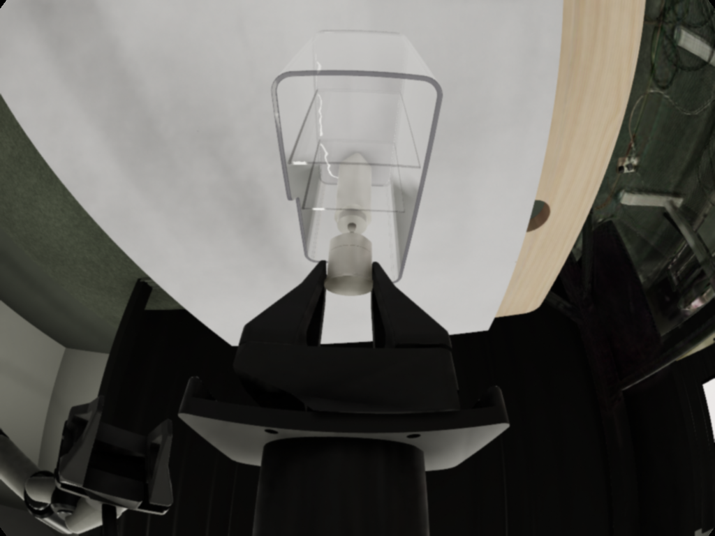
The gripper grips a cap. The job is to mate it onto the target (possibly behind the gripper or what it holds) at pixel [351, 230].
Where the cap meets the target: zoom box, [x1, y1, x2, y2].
[290, 170, 410, 290]
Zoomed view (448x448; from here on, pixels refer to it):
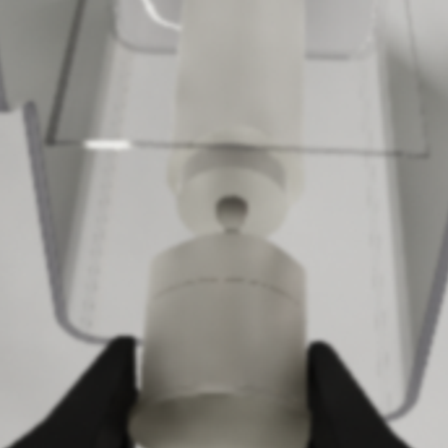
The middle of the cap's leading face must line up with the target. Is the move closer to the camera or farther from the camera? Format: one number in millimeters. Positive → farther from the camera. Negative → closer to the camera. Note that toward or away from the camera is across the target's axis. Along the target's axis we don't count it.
8.6
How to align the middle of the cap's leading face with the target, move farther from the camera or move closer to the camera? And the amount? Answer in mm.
8.6 mm farther
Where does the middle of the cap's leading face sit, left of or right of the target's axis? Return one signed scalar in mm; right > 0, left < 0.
-0.3
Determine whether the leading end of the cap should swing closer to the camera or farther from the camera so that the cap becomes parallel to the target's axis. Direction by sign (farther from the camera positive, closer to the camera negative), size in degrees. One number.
9.6
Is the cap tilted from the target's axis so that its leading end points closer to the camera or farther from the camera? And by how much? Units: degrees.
9.6 degrees closer
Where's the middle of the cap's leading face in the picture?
[227, 276]
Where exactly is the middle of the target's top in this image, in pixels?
[231, 223]
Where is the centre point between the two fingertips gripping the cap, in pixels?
[221, 370]
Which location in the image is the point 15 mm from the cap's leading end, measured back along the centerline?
[224, 364]
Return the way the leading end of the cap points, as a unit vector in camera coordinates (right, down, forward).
[0.02, -0.89, 0.45]
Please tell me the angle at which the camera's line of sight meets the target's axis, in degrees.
46.5
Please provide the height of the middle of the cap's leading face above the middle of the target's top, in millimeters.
19.2
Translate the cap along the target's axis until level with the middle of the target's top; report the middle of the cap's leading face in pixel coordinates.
[231, 187]
